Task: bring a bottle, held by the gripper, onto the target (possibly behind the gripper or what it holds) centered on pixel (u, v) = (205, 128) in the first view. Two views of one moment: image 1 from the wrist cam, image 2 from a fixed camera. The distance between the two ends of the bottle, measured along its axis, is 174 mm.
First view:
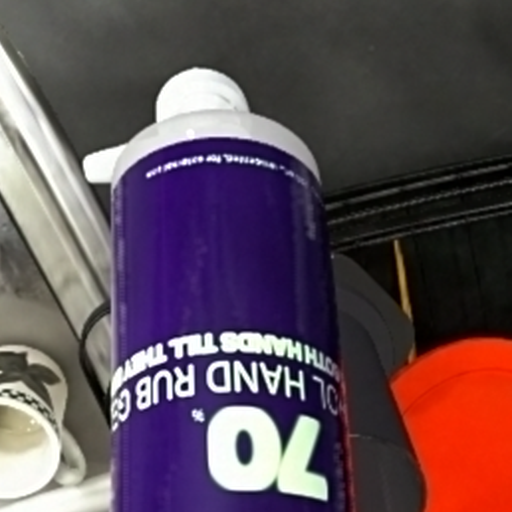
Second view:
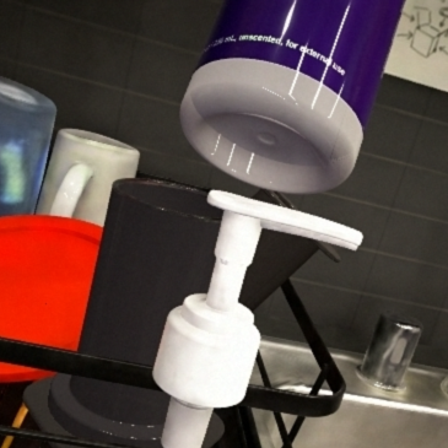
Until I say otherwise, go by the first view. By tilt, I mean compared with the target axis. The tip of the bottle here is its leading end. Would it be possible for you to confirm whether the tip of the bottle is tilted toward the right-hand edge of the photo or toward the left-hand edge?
It is tilted toward the left-hand edge.

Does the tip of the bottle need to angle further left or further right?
Further right

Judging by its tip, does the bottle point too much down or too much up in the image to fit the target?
up

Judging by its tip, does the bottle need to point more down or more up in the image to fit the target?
down
